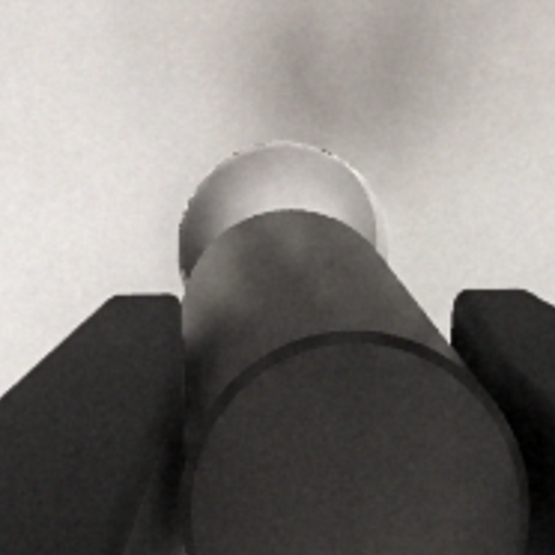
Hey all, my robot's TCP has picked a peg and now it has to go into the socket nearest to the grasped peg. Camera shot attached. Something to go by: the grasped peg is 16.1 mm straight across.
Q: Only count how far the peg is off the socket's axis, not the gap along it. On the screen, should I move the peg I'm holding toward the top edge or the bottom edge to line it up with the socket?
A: top
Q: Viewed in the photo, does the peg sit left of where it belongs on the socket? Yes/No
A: Yes
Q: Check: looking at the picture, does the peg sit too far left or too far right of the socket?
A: Too far left
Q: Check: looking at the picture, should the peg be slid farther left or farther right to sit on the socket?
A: Farther right
